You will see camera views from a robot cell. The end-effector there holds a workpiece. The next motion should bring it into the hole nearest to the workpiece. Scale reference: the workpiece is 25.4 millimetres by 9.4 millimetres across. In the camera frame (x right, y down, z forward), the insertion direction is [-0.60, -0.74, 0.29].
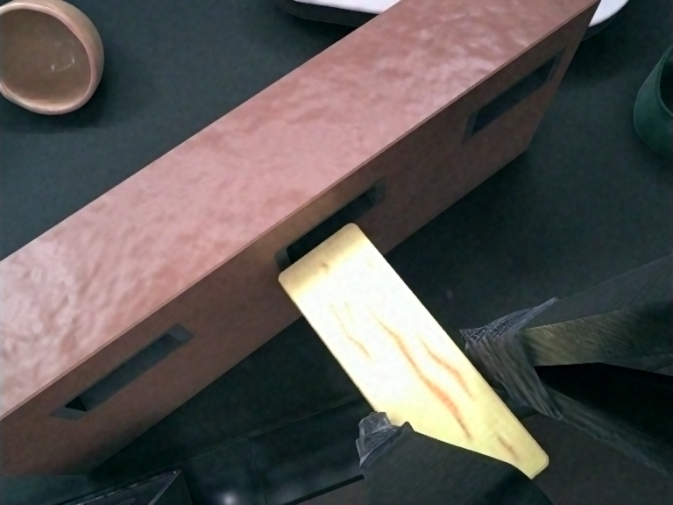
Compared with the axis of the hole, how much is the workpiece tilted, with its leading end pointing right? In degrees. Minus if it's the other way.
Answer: 0
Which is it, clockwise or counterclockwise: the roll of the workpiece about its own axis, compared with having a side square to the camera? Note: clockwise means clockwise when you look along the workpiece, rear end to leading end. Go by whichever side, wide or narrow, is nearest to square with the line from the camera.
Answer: Clockwise
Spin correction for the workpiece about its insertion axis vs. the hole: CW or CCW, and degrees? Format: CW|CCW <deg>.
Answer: CW 3
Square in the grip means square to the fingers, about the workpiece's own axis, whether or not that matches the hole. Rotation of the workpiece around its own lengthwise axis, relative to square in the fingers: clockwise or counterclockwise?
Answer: Counterclockwise
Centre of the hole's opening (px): x=332, y=225
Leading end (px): x=316, y=252
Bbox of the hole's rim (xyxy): [285, 184, 375, 264]
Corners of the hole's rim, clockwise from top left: x=285, y=248, x=375, y=184, x=375, y=204, x=291, y=264
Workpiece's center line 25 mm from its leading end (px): x=373, y=325
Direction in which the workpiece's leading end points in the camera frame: [-0.60, -0.74, 0.30]
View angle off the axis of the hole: 71 degrees
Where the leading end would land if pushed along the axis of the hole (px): x=309, y=244
